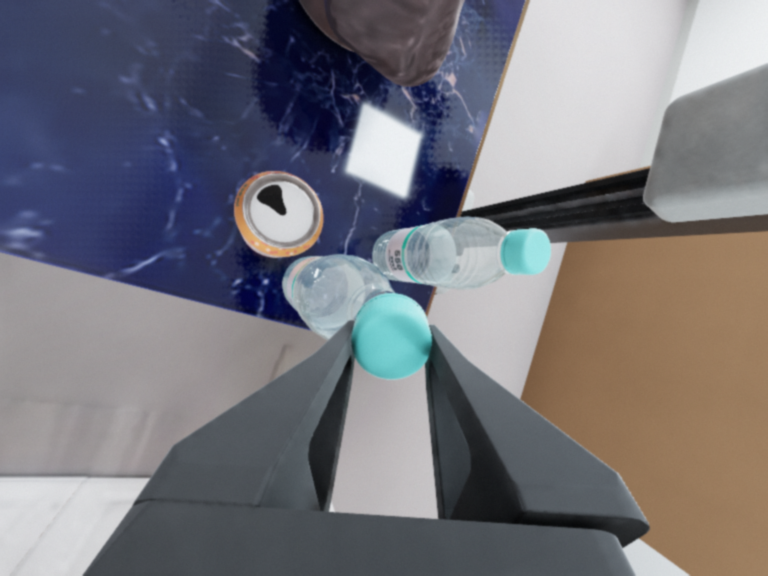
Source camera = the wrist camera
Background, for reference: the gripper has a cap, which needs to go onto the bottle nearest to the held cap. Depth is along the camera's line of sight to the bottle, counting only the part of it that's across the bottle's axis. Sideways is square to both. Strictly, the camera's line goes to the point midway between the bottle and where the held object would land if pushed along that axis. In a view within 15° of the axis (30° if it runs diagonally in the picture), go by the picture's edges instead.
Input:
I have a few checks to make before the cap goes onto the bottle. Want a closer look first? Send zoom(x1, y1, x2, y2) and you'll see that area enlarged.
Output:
zoom(270, 210, 430, 370)
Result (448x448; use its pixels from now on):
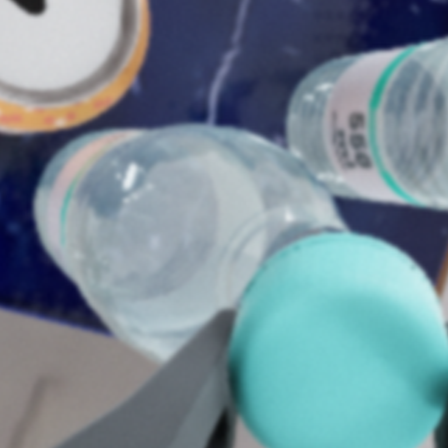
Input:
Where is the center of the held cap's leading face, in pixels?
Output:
[339, 330]
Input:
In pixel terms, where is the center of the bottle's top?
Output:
[294, 284]
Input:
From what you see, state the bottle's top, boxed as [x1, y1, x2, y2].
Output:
[217, 204, 365, 364]
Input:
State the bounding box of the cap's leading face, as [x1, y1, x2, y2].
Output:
[236, 232, 441, 420]
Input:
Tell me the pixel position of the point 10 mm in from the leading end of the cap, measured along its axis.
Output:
[339, 360]
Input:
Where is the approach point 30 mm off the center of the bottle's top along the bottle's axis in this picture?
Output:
[369, 316]
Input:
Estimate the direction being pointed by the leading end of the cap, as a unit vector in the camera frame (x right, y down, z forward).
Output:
[0.02, -0.28, 0.96]
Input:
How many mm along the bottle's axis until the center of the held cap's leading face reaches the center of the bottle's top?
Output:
34.6 mm
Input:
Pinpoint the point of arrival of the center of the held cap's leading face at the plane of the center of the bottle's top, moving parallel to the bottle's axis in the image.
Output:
[257, 289]
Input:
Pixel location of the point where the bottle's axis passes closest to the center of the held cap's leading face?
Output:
[383, 322]
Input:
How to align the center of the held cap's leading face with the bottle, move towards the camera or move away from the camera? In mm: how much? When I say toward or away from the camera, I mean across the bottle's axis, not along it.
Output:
6.9 mm away
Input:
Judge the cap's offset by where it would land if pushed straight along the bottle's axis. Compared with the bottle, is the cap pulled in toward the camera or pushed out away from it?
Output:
Pulled in
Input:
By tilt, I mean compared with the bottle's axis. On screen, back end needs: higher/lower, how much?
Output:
Higher, 21°
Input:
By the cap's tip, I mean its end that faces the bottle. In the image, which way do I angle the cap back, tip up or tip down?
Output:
Tip down
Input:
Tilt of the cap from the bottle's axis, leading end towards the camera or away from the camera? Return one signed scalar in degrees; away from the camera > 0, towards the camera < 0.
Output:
+19
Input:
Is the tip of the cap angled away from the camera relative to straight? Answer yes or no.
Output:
yes
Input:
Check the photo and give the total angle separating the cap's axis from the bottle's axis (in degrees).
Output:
28
